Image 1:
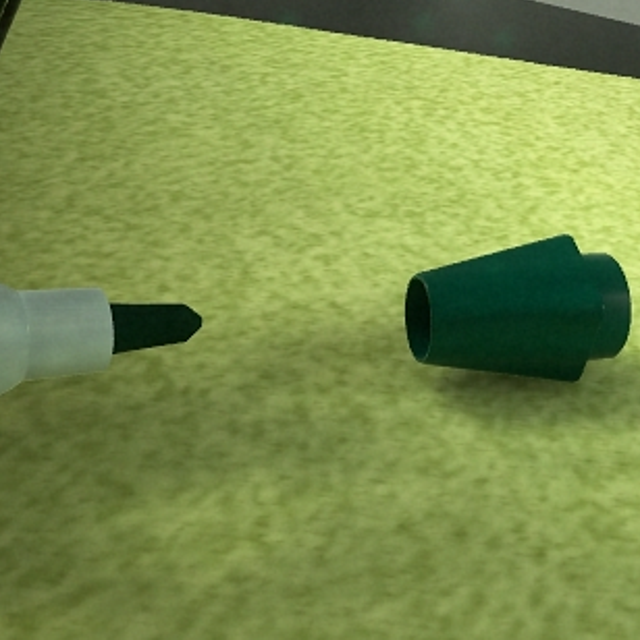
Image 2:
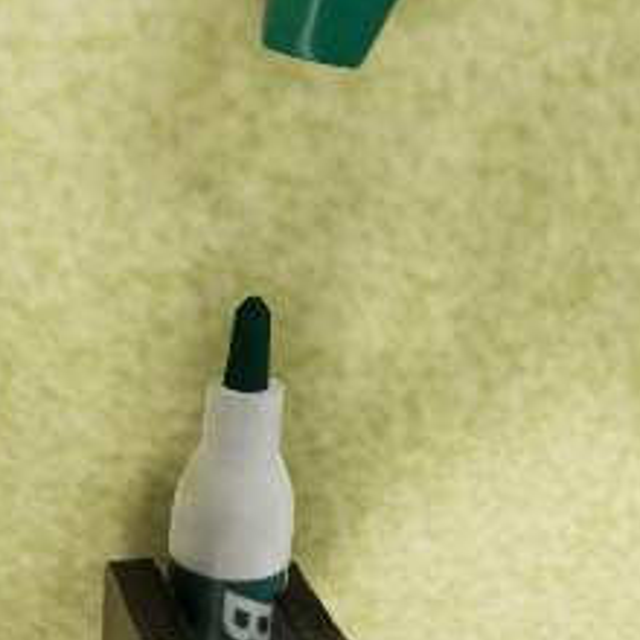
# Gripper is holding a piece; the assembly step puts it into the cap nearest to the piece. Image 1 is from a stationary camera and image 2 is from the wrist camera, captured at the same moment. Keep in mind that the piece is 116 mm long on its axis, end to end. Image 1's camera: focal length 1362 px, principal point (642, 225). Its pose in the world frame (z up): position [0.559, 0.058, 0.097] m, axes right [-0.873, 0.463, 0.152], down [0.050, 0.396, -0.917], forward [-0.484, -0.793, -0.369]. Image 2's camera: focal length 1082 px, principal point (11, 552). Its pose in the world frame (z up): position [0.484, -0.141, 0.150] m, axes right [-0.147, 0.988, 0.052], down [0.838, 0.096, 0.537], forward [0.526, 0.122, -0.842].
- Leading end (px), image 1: (200, 321)
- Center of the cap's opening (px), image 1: (418, 318)
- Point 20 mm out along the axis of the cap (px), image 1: (267, 329)
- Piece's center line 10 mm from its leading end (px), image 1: (117, 328)
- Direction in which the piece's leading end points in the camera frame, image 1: [0.78, -0.04, 0.62]
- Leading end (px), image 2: (254, 296)
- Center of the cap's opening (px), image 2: (309, 56)
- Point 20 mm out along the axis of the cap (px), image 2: (258, 224)
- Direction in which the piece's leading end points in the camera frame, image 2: [0.00, -0.88, -0.47]
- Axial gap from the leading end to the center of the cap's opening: 28.5 mm
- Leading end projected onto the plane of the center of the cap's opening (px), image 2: (328, 62)
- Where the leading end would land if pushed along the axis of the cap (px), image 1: (423, 306)
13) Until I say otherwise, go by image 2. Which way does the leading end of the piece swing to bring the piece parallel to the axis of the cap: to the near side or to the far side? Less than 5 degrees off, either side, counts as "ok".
ok
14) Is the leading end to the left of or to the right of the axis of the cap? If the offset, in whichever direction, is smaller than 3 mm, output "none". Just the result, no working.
none
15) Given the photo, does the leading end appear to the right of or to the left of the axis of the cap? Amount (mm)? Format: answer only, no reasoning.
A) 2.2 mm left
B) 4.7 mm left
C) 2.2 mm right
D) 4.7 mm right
C
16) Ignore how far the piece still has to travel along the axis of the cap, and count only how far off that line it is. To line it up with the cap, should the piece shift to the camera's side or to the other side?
the other side
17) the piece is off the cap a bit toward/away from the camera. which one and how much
toward, 1.9 mm
